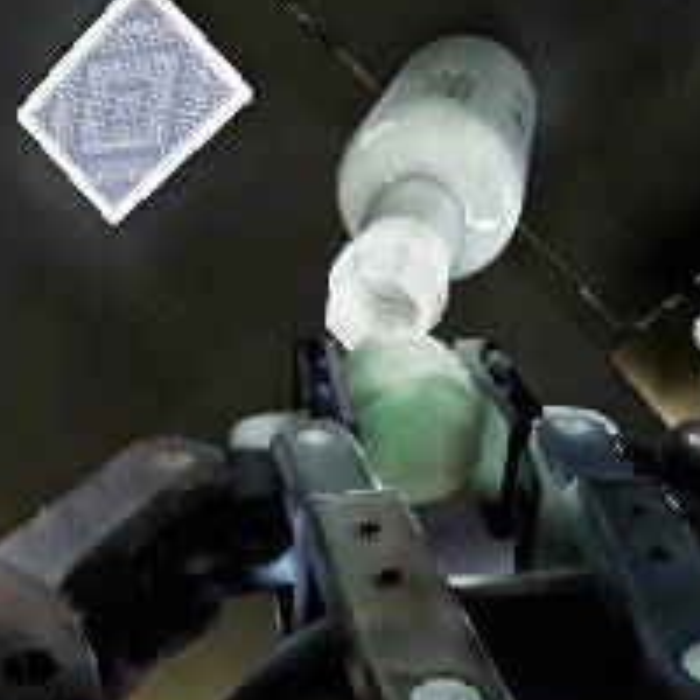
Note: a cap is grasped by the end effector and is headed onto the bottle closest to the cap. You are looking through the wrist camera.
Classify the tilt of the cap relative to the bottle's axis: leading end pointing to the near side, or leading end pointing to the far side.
far side

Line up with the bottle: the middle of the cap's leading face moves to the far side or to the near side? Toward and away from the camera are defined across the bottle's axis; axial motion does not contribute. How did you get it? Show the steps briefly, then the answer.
Leading end at [395, 392], bottle at [376, 316]
Gap along the axis ≈ 12.4 mm
Pushed straight on, it lands at [407, 358]
Its miss has a component of 27.3 px to the far side
Scale that way ≈ 4.39 px/mm
Offset = 27.3 / 4.39 = 6.2 mm
Answer: near side

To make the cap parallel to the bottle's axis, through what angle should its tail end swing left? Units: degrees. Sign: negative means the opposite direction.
18
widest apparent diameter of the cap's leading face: 136 px
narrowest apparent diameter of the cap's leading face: 118 px
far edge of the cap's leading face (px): [376, 450]
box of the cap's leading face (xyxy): [328, 329, 461, 451]
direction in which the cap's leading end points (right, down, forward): [-0.02, -0.22, 0.98]
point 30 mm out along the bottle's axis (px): [338, 402]
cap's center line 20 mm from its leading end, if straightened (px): [372, 456]
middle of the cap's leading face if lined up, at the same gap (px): [362, 349]
